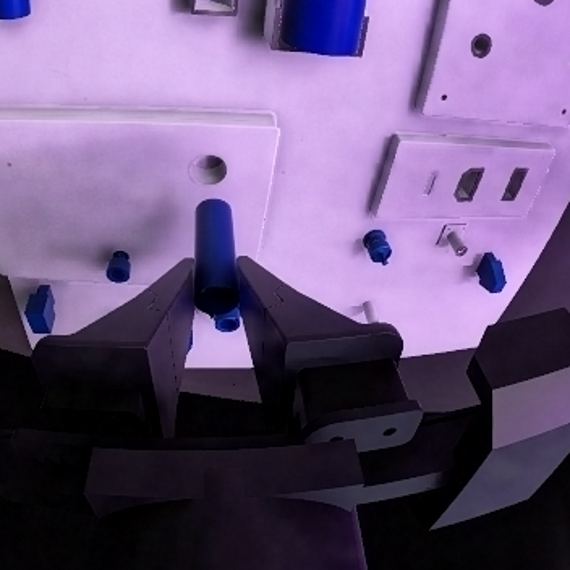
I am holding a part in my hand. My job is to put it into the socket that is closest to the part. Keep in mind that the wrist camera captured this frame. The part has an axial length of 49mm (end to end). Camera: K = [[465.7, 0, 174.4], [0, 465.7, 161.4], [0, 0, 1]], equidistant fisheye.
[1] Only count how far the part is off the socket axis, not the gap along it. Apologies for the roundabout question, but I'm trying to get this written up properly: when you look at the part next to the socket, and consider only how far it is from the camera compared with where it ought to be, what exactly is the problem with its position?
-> It's too far from the camera
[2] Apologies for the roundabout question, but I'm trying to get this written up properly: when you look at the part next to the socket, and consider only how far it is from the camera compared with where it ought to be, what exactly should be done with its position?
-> Move it closer to the camera
